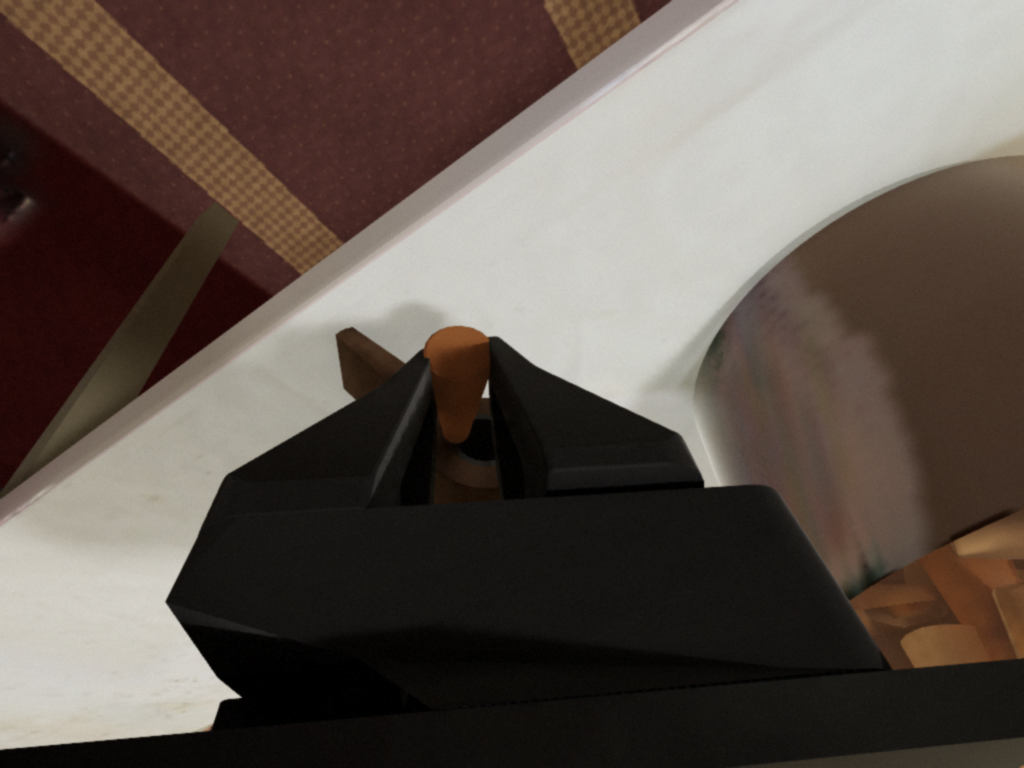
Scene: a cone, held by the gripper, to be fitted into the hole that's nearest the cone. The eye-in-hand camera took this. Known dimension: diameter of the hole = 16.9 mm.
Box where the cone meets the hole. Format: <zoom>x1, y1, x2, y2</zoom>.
<zoom>370, 300, 590, 520</zoom>
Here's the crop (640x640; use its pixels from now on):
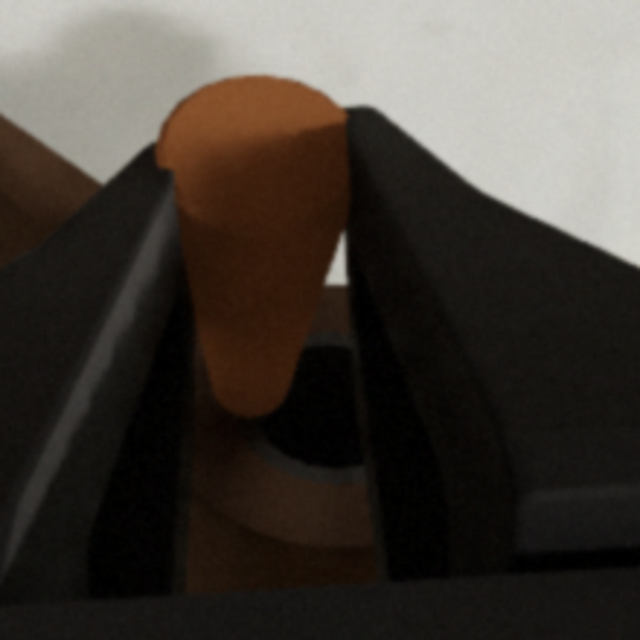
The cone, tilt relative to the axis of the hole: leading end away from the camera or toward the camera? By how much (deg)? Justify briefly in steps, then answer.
Leading end at (250, 390)
30 mm back along its center line: (257, 219)
If it were straight, that would be at (262, 171)
The difference has a component of 43.7 px toward the camera
At about 7.37 px/mm, that's 43.7 / 7.37 = 5.9 mm
Its rear end leans asin(5.9 / 30) = 11° that way, so its leading end points away from the camera
So: Away, 11 degrees
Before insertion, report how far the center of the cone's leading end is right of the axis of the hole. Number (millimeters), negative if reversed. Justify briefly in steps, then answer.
Leading end at (250, 390), hole at (332, 404)
Gap along the axis ≈ 1.3 mm
Pushed straight in, it lands at (249, 399)
Its miss has a component of 83.4 px left
Scale that way ≈ 9.54 px/mm
Offset = 83.4 / 9.54 = 8.7 mm
So: -8.7
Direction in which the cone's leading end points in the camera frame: [-0.11, 0.58, 0.81]
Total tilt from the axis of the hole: 11 degrees
